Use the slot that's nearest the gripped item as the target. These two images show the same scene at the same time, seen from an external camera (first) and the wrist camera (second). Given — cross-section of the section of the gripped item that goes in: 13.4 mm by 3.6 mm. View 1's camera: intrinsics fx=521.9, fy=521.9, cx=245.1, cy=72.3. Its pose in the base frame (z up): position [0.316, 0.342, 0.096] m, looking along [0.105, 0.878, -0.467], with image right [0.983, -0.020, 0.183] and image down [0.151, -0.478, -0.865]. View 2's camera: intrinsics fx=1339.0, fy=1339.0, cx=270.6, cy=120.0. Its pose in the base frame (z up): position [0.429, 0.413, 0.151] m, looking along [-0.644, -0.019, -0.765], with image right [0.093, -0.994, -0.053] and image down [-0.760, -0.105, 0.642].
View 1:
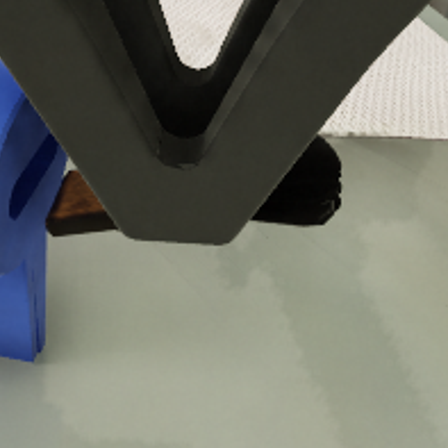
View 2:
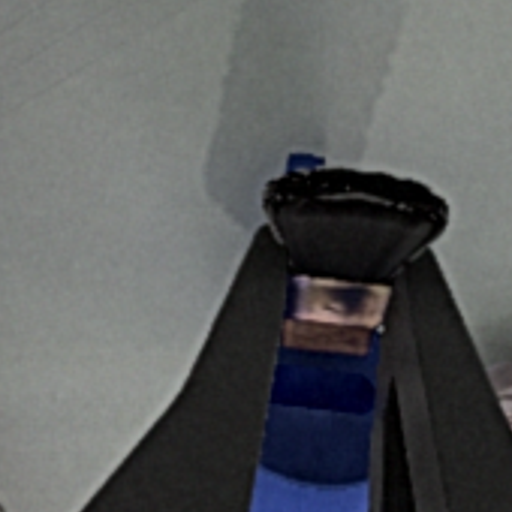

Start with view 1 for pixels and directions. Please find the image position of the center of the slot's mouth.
[36, 169]

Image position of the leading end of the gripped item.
[57, 202]

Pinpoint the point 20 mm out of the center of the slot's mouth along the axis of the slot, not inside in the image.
[176, 197]

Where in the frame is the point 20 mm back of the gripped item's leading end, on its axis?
[194, 185]

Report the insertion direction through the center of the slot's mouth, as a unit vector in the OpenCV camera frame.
[-0.98, -0.20, -0.02]

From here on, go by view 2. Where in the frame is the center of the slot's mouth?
[314, 388]

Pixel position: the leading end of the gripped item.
[324, 342]

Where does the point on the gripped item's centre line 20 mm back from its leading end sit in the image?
[340, 273]

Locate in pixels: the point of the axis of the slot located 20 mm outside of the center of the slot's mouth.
[350, 281]

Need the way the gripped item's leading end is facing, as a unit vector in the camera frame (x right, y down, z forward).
[-0.06, 0.53, 0.85]

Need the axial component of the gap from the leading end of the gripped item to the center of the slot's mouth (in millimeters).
3.3

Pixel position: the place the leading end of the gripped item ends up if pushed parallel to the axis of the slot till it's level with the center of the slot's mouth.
[318, 358]

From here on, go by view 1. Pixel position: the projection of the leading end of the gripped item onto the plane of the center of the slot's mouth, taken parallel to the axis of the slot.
[35, 197]

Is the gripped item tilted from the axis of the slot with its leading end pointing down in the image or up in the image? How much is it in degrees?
17.1° down

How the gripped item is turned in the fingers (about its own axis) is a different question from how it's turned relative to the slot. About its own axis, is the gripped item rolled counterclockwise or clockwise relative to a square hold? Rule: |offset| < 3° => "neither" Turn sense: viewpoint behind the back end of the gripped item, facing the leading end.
neither

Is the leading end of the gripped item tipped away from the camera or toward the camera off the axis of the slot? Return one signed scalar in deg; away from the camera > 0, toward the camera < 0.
+7.9

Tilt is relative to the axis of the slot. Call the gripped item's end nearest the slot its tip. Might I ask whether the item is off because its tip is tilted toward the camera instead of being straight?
No

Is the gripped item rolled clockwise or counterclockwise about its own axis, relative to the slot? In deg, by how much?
3.4° clockwise

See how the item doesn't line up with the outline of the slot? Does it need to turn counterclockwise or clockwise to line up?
counterclockwise

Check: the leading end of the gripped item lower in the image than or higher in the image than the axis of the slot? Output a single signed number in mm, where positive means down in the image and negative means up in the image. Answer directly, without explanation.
+3.8

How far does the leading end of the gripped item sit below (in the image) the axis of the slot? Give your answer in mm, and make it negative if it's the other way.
+3.8

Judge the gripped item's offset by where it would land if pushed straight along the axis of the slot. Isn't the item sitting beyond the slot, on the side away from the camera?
Yes

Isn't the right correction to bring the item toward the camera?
Yes

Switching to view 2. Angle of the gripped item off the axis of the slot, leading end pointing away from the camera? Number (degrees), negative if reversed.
+18.7
